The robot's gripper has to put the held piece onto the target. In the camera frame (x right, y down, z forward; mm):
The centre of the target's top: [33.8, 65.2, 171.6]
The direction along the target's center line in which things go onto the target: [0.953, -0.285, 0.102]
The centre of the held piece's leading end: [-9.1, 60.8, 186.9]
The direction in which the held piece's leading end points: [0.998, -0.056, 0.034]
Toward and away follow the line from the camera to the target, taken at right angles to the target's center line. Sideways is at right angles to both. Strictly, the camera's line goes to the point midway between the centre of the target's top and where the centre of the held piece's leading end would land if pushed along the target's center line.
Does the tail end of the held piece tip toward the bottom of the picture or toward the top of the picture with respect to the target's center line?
Up
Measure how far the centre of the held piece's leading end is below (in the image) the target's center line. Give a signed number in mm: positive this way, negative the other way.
-22
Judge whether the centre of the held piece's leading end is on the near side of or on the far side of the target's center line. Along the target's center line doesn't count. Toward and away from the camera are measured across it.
Far side
